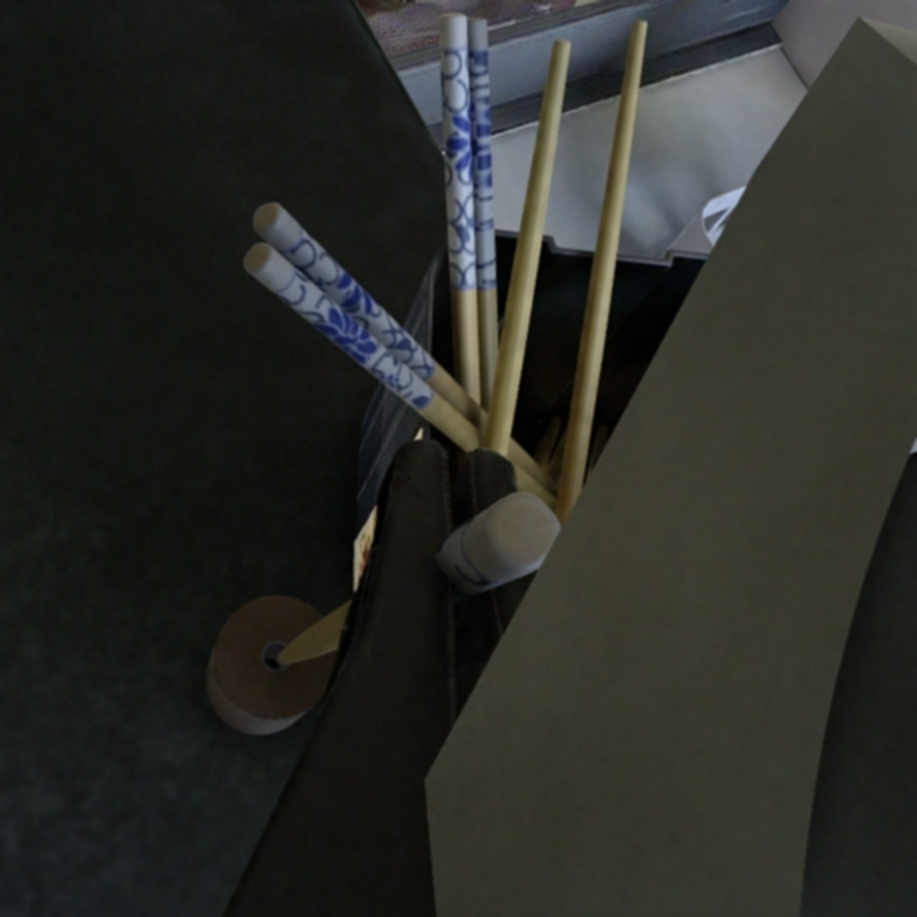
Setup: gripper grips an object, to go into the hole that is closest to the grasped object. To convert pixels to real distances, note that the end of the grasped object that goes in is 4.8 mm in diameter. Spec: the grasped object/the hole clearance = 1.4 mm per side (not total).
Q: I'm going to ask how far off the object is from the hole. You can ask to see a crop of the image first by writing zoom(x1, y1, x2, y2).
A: zoom(210, 600, 330, 720)
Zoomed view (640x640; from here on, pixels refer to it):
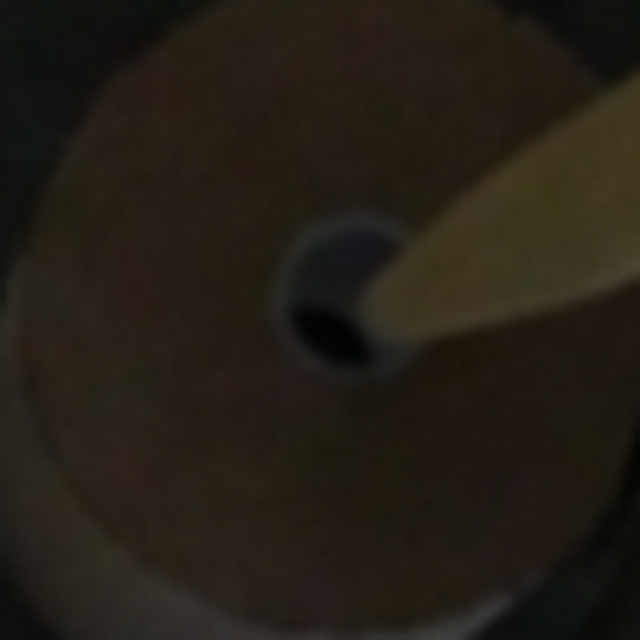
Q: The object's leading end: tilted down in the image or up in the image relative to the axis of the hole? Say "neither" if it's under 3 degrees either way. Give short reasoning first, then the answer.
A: Leading end at (392, 309)
50 mm back along its center line: (479, 262)
If it were straight, that would be at (505, 149)
The difference has a component of 113.0 px down in the image
At about 21.03 px/mm, that's 113.0 / 21.03 = 5.4 mm
Its upper end leans asin(5.4 / 50) = 6° that way, so its leading end points up in the image
=> Up
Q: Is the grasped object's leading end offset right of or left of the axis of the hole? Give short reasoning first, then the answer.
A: Leading end at (392, 309), hole at (356, 298)
Gap along the axis ≈ 3.1 mm
Pushed straight in, it lands at (386, 317)
Its miss has a component of 31.1 px right
Scale that way ≈ 17.99 px/mm
Offset = 31.1 / 17.99 = 1.7 mm
=> Right
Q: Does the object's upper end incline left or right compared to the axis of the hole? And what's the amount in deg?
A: 1 degree left
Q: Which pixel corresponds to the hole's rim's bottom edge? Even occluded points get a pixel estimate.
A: (352, 367)
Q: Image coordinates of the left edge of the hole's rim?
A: (286, 295)
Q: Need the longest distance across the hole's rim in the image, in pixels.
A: 140
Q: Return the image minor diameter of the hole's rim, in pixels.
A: 137
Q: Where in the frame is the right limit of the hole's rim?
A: (425, 300)
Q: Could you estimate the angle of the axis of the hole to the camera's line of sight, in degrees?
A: 10
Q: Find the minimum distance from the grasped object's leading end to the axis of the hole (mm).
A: 2.0
